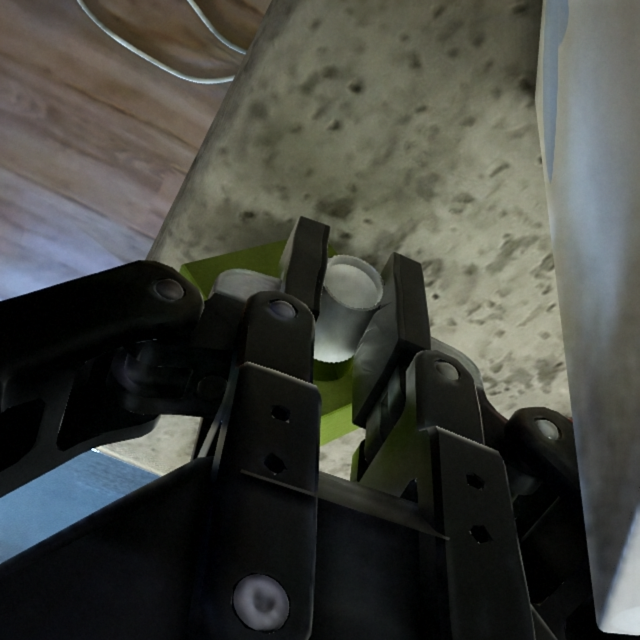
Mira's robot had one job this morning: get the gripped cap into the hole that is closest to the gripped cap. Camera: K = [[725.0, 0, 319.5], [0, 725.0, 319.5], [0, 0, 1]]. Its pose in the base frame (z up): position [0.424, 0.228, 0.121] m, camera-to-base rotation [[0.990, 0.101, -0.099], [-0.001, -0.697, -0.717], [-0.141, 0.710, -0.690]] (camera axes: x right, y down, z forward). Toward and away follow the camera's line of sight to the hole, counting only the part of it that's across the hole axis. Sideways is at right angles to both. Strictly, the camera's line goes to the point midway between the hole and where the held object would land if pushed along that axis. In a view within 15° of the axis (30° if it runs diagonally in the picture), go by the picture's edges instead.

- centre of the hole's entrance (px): [314, 346]
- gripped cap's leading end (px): [322, 330]
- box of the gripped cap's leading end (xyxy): [284, 298, 360, 363]
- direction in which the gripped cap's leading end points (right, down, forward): [-0.34, 0.56, 0.75]
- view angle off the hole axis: 43°
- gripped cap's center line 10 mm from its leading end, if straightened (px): [338, 302]
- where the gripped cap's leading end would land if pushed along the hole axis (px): [309, 353]
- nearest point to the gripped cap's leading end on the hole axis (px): [328, 323]

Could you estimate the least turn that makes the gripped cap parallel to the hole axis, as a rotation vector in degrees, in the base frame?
[-4, 1, 1]

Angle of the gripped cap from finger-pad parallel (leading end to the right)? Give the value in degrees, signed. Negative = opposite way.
0

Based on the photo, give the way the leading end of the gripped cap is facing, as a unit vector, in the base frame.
[-0.36, -0.93, -0.07]

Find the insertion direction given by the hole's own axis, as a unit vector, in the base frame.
[-0.35, -0.94, 0.00]

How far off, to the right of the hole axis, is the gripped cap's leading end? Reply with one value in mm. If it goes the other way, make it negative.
-0.3

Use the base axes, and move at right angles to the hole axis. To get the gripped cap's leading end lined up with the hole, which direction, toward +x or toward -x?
+x

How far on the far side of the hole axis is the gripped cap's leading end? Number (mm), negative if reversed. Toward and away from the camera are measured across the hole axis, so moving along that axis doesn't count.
-2.6

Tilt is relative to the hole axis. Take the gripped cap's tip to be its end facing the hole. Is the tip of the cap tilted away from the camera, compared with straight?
Yes
